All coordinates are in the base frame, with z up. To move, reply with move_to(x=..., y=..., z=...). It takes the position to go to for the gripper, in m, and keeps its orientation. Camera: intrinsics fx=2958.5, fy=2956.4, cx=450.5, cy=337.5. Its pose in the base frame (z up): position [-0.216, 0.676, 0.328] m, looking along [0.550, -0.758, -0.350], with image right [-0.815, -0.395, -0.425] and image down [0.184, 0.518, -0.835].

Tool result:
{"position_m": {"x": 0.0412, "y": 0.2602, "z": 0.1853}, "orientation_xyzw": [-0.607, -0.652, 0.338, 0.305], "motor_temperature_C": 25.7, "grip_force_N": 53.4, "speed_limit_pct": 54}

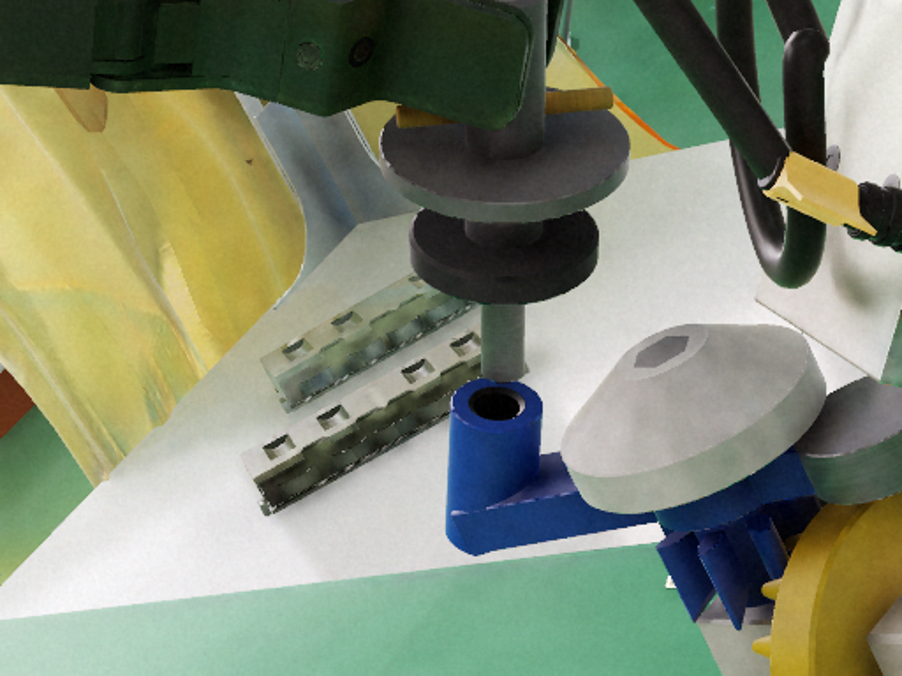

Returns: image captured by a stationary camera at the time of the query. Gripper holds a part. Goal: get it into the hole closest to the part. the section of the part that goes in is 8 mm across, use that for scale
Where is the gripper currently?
{"x": 0.0412, "y": 0.2602, "z": 0.1853}
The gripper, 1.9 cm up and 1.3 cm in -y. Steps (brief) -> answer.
Now at {"x": 0.0412, "y": 0.2602, "z": 0.1853}
Move by {"x": 0.0000, "y": -0.0130, "z": 0.0190}
x: 0.0412 + 0.0000 = 0.0412
y: 0.2602 - 0.0130 = 0.2472
z: 0.1853 + 0.0190 = 0.2043
Answer: move_to(x=0.0412, y=0.2472, z=0.2043)
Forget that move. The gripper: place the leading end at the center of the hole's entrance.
move_to(x=0.0416, y=0.2654, z=0.1820)
